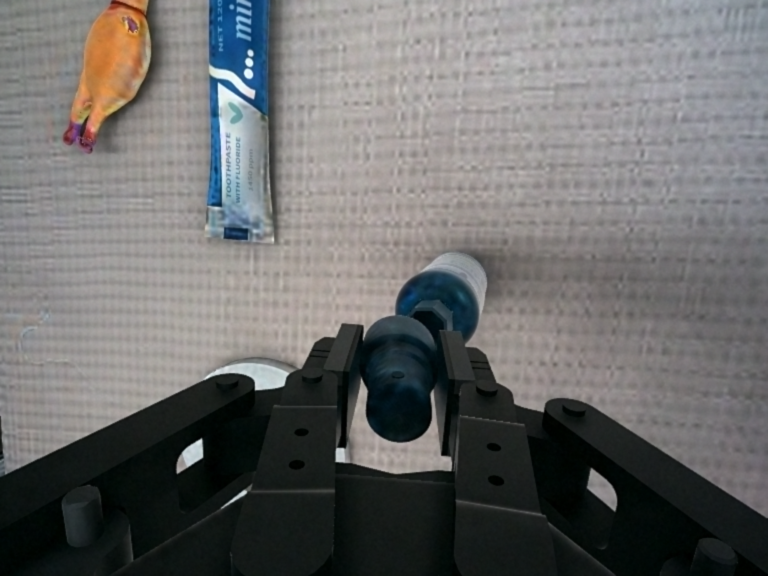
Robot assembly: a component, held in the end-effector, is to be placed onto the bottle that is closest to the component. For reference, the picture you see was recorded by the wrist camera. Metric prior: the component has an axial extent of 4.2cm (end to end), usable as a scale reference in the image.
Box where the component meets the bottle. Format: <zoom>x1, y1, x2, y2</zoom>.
<zoom>310, 290, 470, 450</zoom>
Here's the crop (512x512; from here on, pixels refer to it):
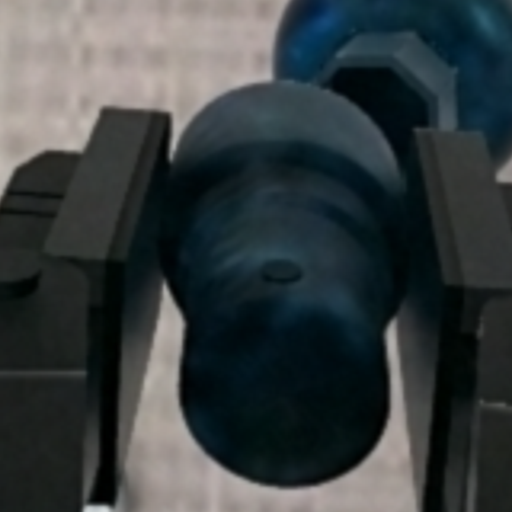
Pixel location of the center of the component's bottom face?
(285,186)
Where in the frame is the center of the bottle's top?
(367,128)
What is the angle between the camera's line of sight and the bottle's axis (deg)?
16
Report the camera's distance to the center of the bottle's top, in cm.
19.6 cm
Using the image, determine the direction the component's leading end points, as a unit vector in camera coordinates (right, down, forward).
[0.06, -0.28, 0.96]
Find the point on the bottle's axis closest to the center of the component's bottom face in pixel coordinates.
(322,192)
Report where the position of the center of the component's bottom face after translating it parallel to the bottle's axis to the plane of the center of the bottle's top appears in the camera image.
(334,123)
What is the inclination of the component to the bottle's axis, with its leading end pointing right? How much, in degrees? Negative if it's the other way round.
-10
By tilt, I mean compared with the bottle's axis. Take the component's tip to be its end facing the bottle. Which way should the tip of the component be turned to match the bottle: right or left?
Right
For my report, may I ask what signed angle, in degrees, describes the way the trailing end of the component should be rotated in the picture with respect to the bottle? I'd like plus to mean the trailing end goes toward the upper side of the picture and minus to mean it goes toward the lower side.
+8°
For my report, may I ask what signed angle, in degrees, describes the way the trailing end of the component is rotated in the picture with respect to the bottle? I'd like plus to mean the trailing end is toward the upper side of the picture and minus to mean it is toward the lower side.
-8°
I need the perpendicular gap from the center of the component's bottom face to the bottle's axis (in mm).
4
